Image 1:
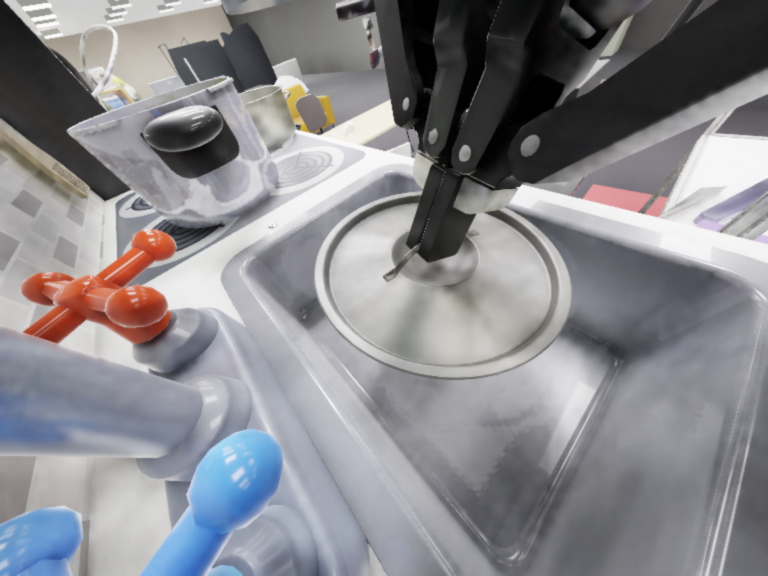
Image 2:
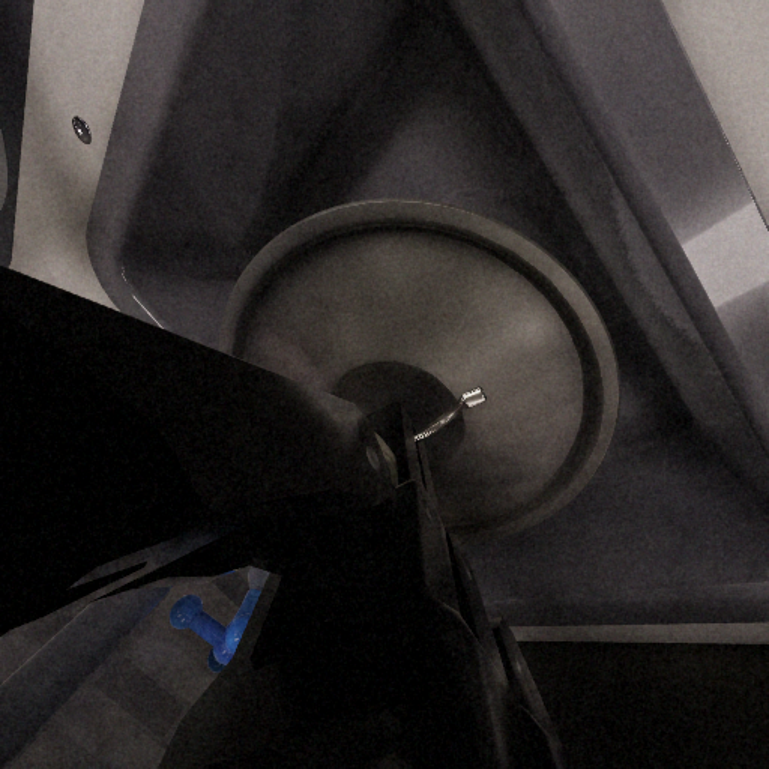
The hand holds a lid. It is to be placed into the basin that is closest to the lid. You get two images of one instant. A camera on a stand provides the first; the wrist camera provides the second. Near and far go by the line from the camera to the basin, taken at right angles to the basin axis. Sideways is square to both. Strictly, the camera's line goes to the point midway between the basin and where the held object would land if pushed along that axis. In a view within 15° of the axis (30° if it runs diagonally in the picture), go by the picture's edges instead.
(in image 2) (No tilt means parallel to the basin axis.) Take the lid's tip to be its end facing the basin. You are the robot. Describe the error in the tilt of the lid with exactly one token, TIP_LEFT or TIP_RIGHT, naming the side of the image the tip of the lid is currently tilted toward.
TIP_LEFT

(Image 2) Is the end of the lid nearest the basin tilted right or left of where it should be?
left

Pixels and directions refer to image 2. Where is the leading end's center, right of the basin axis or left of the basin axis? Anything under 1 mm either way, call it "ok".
right

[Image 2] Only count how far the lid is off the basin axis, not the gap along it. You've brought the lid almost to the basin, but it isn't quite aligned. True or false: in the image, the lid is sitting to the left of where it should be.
False
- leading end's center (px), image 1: (432, 265)
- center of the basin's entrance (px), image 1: (428, 273)
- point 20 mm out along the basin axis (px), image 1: (427, 246)
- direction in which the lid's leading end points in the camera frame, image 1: [0.05, 0.61, 0.79]
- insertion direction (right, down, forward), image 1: [0.17, 0.61, 0.77]
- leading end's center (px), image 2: (397, 407)
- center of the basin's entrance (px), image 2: (397, 394)
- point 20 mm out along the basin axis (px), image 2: (377, 426)
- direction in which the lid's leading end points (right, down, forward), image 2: [0.24, -0.49, 0.84]
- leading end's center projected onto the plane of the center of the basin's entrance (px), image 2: (403, 397)
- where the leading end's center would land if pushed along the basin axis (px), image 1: (432, 273)

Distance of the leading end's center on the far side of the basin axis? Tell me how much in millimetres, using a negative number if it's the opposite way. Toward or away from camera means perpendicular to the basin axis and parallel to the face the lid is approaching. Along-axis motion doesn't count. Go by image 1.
-0.5
